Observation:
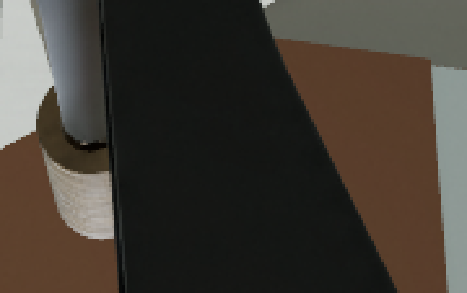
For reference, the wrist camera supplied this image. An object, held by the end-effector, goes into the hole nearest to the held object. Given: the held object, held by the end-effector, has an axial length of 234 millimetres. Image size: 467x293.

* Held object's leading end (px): (88, 115)
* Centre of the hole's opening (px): (90, 121)
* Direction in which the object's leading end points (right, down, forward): [0.00, 0.25, 0.97]
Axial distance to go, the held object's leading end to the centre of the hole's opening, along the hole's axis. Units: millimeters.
Hard to tell from nearly end-on: about 0 to 11 mm. A side view would help.
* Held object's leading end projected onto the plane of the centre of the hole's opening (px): (90, 124)
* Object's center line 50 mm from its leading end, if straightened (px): (75, 29)
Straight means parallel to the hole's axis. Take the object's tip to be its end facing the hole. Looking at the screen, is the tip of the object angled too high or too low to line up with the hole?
Too high
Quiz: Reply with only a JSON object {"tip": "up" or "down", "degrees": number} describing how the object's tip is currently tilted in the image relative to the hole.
{"tip": "up", "degrees": 4.7}
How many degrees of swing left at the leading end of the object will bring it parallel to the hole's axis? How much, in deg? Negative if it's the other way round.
-1.1
